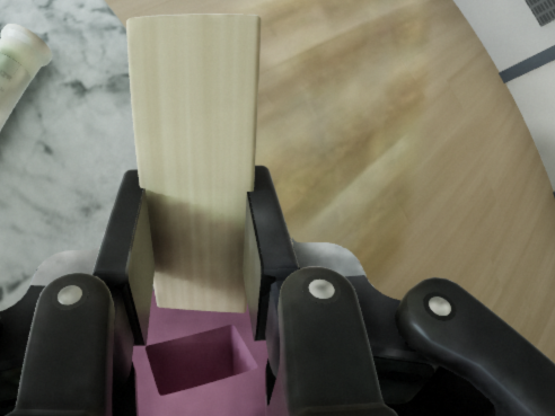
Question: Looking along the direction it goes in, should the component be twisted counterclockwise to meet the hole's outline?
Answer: Yes.
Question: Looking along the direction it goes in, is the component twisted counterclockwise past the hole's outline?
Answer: No.
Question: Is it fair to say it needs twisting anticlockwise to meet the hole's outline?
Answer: Yes
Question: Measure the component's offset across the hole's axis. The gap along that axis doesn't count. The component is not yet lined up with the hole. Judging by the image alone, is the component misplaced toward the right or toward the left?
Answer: Toward the right
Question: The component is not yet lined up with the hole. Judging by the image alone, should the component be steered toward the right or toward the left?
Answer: Toward the left
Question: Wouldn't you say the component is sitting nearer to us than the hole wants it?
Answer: No
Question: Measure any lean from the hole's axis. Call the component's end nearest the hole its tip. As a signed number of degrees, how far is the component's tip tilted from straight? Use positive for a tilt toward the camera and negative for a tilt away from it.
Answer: -4°
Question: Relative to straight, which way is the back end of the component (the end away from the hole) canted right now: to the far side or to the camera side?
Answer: Camera side
